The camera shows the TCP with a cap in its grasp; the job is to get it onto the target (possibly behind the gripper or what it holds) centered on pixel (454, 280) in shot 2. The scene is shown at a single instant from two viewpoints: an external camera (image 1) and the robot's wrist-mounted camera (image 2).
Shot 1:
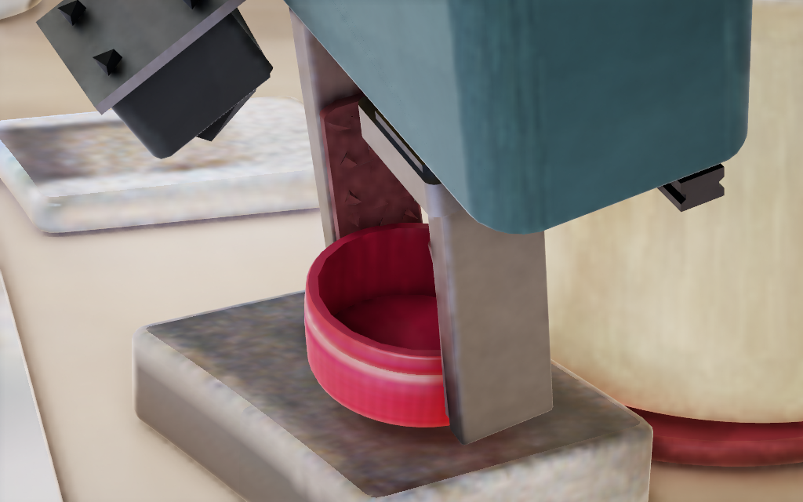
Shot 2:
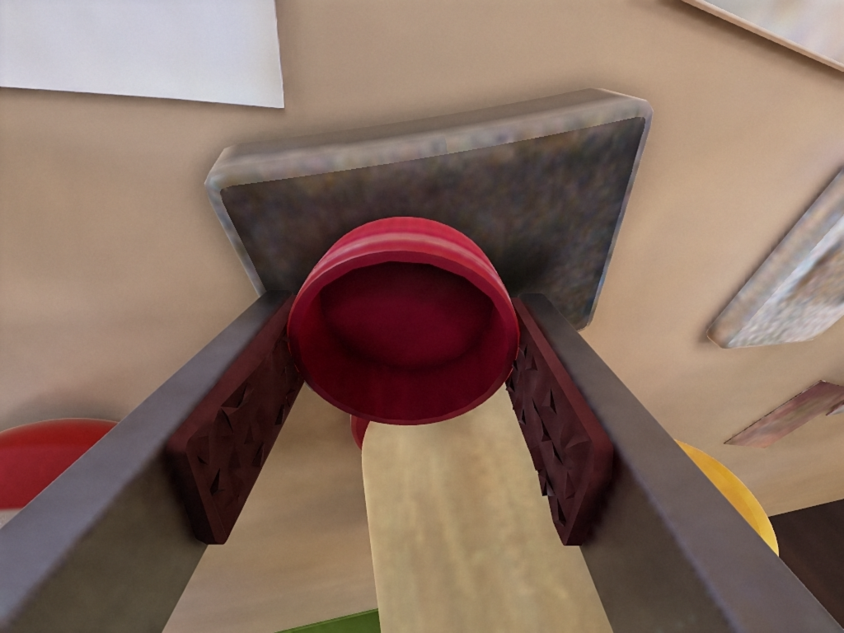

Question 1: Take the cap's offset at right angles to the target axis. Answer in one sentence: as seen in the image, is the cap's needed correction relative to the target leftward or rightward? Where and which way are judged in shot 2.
Its needed correction is rightward.
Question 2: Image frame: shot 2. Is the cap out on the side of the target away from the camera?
No
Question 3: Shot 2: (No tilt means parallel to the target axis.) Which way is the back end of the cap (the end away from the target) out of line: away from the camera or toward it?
Toward it
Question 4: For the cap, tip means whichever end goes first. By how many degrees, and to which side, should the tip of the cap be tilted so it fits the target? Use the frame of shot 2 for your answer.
11° to the left
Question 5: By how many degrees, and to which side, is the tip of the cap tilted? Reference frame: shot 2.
11° to the right
